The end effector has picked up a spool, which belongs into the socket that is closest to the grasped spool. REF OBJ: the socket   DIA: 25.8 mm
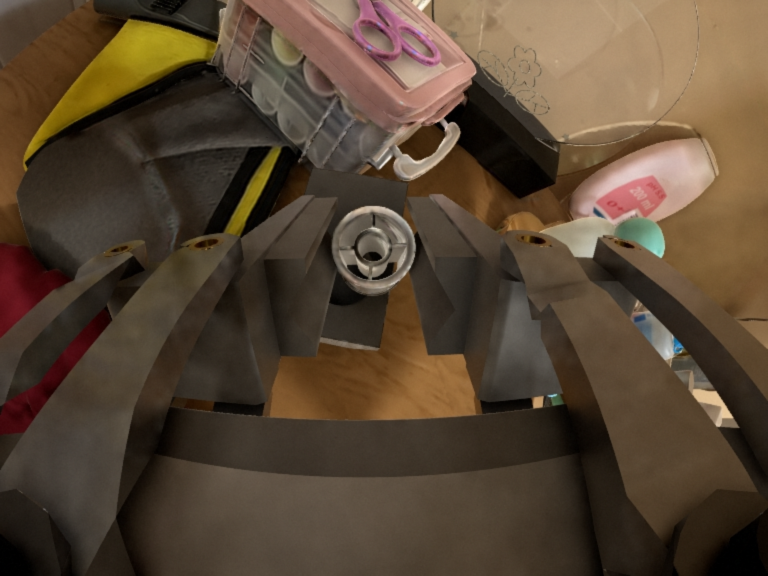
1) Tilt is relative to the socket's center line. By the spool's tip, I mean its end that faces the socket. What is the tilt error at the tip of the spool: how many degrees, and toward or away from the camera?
8° away from the camera
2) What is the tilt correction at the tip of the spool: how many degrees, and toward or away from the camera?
8° toward the camera
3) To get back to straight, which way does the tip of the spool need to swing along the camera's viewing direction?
Toward the camera
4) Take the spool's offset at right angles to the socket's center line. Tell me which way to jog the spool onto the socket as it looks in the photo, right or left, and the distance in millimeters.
Left, 11.6 millimeters
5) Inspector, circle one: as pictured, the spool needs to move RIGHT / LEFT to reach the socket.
Left
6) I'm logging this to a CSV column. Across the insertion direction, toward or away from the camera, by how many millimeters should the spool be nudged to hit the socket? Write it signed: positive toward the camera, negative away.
1.8
